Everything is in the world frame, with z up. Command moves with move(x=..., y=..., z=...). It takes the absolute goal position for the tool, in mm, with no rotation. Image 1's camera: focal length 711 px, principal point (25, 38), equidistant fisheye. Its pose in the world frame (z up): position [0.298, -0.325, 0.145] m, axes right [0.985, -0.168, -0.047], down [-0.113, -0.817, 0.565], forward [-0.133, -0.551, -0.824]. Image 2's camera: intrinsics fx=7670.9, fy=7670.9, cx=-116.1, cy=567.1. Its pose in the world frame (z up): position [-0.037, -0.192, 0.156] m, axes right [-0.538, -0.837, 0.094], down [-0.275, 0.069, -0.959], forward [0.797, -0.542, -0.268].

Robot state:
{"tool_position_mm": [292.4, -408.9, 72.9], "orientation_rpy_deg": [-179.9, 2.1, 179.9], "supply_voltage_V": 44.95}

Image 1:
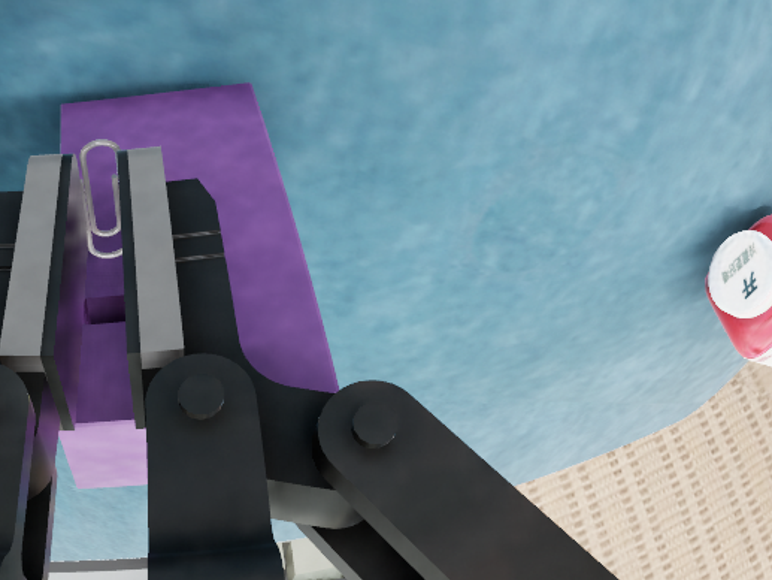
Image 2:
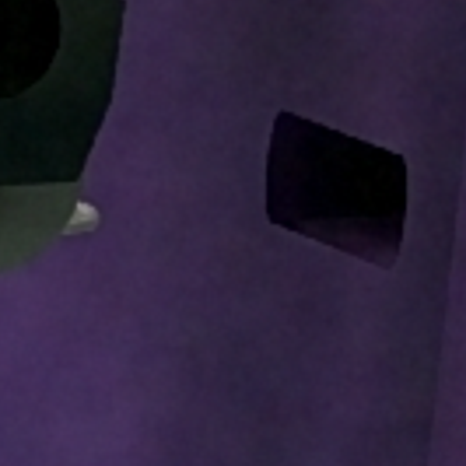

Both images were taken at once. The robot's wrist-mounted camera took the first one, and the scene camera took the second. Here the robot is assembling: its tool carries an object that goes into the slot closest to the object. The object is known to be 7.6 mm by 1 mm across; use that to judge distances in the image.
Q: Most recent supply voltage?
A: 44.95 V
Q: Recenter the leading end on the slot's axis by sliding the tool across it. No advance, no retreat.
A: move(x=291.8, y=-408.9, z=73.6)
